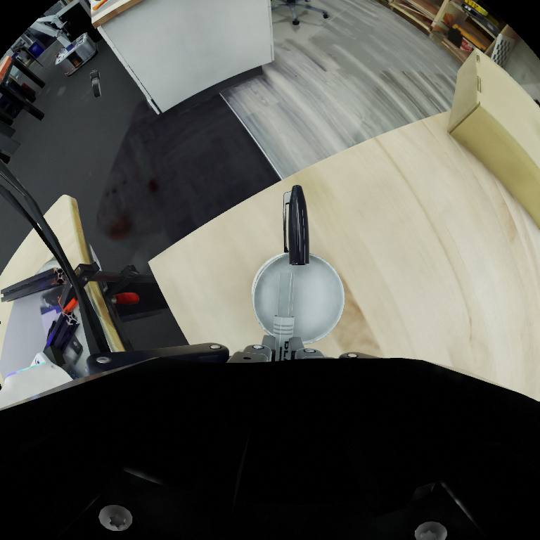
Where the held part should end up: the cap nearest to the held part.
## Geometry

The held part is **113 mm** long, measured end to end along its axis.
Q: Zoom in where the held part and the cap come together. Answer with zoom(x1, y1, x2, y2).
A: zoom(230, 230, 330, 330)
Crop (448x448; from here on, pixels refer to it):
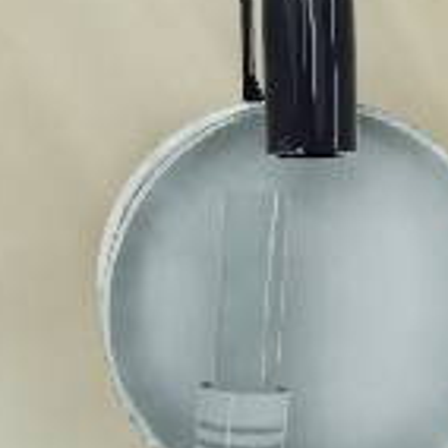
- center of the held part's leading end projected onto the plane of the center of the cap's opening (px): (255, 155)
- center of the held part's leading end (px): (256, 192)
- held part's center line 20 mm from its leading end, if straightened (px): (257, 339)
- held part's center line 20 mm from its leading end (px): (247, 339)

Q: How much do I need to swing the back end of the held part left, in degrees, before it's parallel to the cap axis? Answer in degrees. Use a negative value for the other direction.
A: -4

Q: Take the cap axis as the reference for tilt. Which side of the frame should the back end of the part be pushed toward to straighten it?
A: Right
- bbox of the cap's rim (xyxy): [274, 152, 349, 157]
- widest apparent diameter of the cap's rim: 75 px
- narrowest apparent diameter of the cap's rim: 5 px

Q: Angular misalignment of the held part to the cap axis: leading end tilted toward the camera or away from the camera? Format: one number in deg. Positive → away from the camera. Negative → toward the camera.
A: +1
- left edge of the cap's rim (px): (273, 155)
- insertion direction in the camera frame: [-0.01, -1.00, 0.05]

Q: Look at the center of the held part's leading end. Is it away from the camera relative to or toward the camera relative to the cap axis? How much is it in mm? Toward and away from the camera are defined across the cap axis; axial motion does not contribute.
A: Can't tell exactly from this view: probably between 17.0 mm toward and 7.0 mm away. I'd look again from closer, or from another side.
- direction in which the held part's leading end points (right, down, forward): [0.06, -1.00, 0.06]
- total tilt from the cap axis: 4 degrees
